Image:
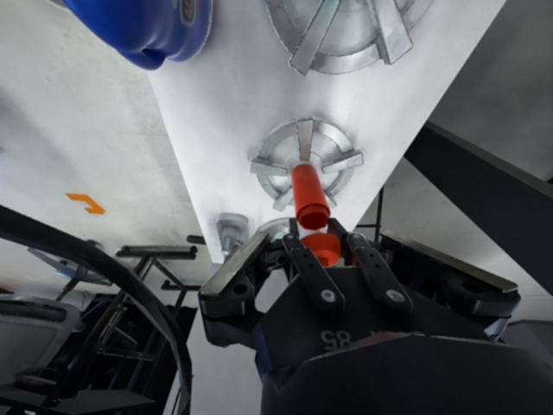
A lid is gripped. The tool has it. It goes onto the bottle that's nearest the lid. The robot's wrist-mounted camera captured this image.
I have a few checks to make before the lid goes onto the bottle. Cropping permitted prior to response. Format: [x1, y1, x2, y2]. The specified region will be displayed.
[270, 160, 380, 270]
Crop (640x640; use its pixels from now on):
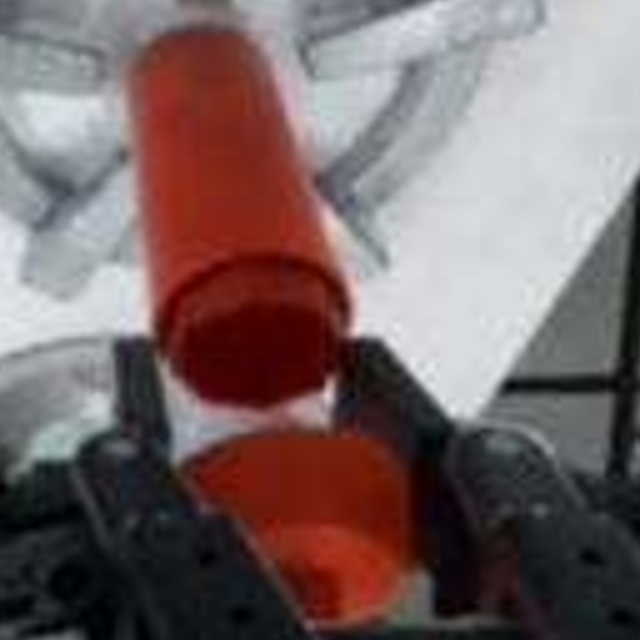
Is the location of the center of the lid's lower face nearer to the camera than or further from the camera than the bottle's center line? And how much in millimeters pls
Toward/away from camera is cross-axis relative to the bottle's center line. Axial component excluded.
nearer, 5 mm
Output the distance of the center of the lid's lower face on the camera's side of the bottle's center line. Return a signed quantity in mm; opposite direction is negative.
+5
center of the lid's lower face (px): (277, 500)
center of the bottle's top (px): (258, 360)
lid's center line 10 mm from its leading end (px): (289, 565)
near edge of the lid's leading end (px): (265, 425)
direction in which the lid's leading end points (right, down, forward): [0.02, -0.70, 0.72]
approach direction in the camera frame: [0.04, -0.70, 0.71]
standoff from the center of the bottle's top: 31 mm
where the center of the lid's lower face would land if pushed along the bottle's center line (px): (252, 339)
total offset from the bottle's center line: 5 mm
